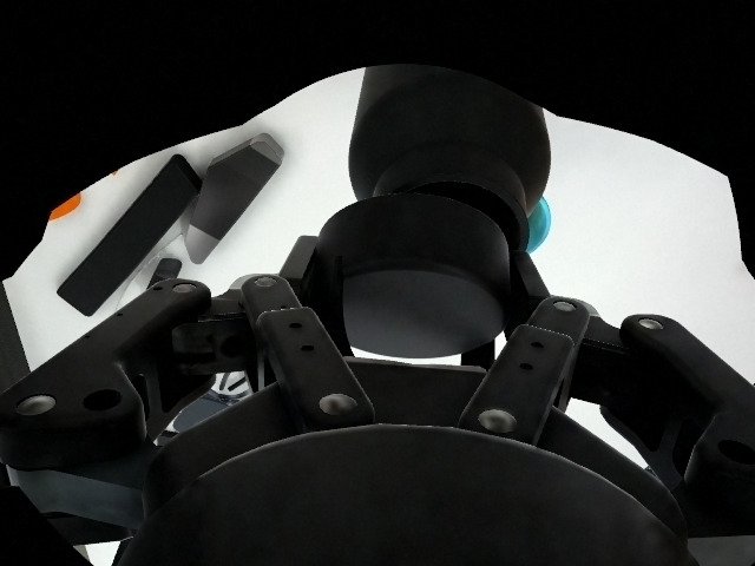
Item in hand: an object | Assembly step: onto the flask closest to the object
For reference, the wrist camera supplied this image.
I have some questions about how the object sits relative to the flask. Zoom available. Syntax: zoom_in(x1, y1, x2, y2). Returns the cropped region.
zoom_in(190, 40, 610, 460)
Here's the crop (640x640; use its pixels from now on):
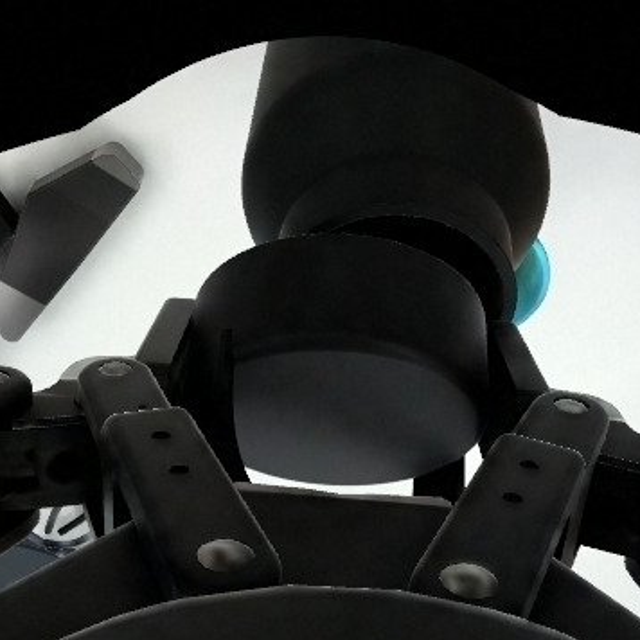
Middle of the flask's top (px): (392, 304)
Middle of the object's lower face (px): (337, 324)
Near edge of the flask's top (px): (399, 202)
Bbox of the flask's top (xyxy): [272, 203, 518, 388]
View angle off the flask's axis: 41°
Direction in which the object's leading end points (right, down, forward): [0.07, -0.85, 0.52]
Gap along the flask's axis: 0.79 cm
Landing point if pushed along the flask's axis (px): (339, 299)
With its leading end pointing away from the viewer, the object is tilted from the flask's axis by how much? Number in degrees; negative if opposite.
-13
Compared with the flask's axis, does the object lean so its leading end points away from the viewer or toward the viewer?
Toward
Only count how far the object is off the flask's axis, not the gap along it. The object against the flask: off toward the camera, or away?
toward the camera
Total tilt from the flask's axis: 13°
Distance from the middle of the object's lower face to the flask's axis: 1.15 cm
